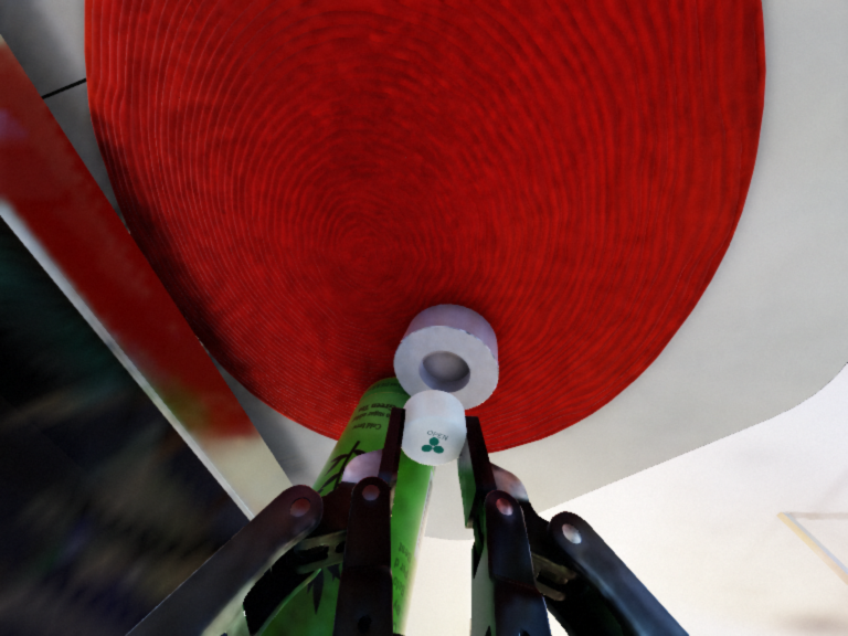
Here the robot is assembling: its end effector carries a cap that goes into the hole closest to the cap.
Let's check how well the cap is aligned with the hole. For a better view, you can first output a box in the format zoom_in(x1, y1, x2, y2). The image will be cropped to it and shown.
zoom_in(370, 300, 550, 480)
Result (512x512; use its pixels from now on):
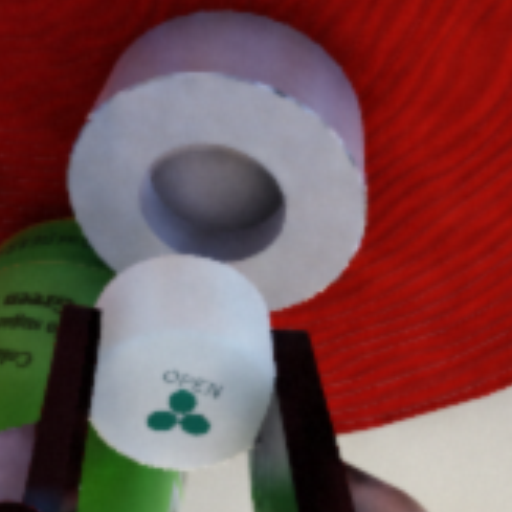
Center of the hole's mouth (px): (210, 205)
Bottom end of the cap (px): (180, 322)
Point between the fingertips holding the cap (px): (176, 362)
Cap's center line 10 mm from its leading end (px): (180, 367)
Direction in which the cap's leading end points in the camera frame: [0.03, -0.40, 0.91]
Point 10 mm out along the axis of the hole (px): (203, 237)
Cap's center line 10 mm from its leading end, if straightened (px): (169, 369)
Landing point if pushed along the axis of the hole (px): (209, 198)
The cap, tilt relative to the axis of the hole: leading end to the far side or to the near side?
Far side
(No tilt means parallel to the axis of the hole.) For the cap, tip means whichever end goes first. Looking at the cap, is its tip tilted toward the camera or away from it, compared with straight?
away
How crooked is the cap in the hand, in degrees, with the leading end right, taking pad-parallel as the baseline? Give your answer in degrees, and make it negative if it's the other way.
-0.1
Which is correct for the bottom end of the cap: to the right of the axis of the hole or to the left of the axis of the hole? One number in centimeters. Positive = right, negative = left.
-0.06
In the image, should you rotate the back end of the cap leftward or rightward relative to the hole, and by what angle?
Leftward, 9.8°
